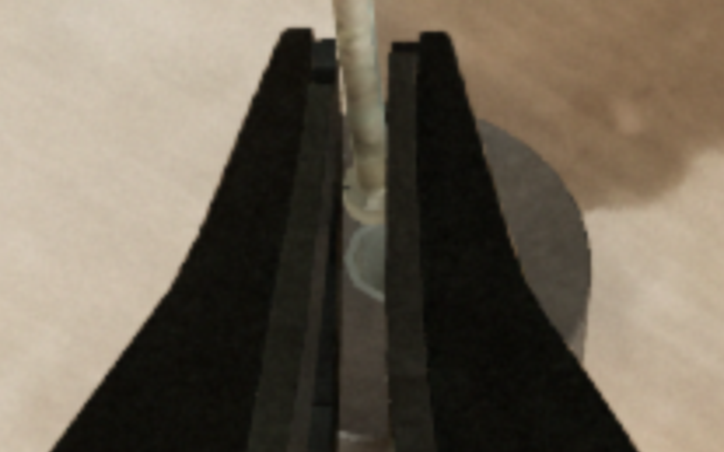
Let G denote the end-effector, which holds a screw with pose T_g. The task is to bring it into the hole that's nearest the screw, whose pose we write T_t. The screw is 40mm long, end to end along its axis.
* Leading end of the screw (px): (376,199)
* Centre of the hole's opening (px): (398,257)
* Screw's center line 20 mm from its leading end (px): (361,83)
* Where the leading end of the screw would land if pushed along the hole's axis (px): (384,307)
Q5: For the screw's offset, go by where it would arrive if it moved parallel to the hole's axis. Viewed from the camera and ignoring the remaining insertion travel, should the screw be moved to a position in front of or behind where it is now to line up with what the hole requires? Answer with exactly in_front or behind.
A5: behind
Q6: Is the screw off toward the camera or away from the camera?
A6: toward the camera
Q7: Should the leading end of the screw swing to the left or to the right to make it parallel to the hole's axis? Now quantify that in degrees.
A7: Left, 1°
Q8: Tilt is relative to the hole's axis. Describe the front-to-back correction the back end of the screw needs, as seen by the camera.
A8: Leaning away from the camera
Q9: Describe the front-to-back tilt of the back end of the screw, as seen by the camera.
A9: Leaning toward the camera
